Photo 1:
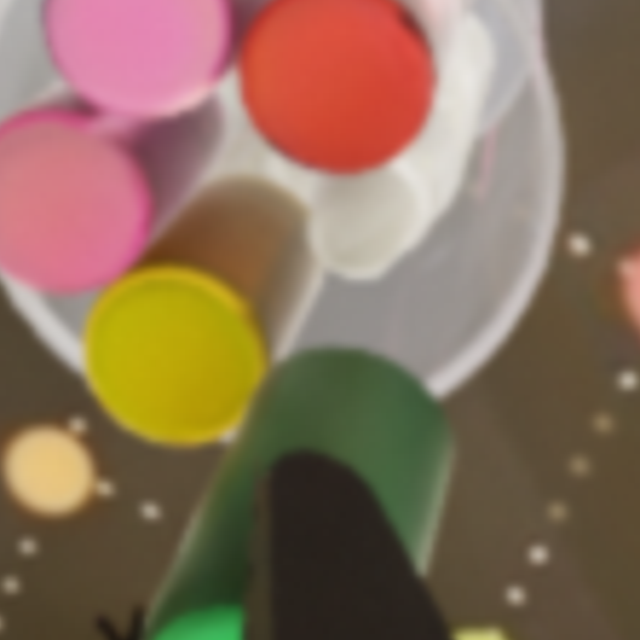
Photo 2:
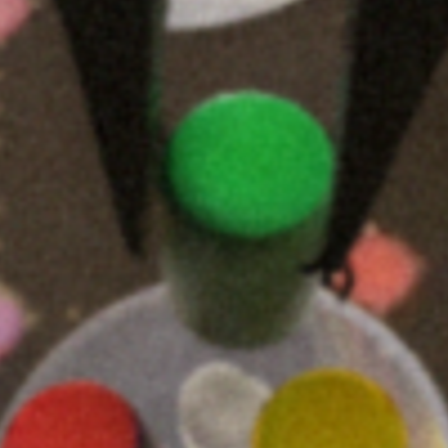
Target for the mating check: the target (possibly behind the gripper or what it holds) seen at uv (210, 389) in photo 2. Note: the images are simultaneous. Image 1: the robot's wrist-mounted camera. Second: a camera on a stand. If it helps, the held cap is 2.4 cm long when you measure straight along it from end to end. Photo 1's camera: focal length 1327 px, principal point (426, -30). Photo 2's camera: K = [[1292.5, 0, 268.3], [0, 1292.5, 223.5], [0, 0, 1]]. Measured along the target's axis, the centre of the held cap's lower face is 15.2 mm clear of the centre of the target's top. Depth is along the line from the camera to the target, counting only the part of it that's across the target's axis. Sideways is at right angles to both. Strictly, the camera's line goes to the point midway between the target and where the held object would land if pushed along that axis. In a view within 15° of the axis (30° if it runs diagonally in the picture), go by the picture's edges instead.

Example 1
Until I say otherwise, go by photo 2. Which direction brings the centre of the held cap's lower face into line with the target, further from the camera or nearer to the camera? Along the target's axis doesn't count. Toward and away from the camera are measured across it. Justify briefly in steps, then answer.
Photo 2: leading end at (241, 278), target at (210, 389)
Photo 1: leading end at (349, 434), target at (348, 248)
Let g be the gap along the axis, d the offset away from photo 2's camera, and s the offset to the right in photo 2
s ≈ 8.7 mm
In photo 2 it looks 8.0 mm out along the axis: 0.38 g + 0.92 d - 0.07 s = 8.0
In photo 1 it looks 12.6 mm out along the axis: 0.42 g - 0.35 d + 0.84 s = 12.6
Solving: g = 15.2 mm, d = 3.1 mm
So: nearer
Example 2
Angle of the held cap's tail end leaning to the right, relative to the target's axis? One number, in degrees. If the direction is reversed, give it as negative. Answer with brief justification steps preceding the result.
Leading end at (241, 278)
20 mm back along its center line: (248, 183)
If it were straight, that would be at (202, 191)
The difference has a component of 43.9 px to the right
At about 10.92 px/mm, that's 43.9 / 10.92 = 4.0 mm
Its tail end leans asin(4.0 / 20) = 12° that way, so its leading end points to the left
So: 12
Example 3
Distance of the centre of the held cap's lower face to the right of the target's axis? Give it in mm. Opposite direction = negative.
8.7
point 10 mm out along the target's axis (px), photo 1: (326, 296)
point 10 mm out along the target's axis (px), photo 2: (191, 358)
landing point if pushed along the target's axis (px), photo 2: (265, 330)
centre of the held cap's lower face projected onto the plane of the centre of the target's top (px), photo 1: (380, 344)
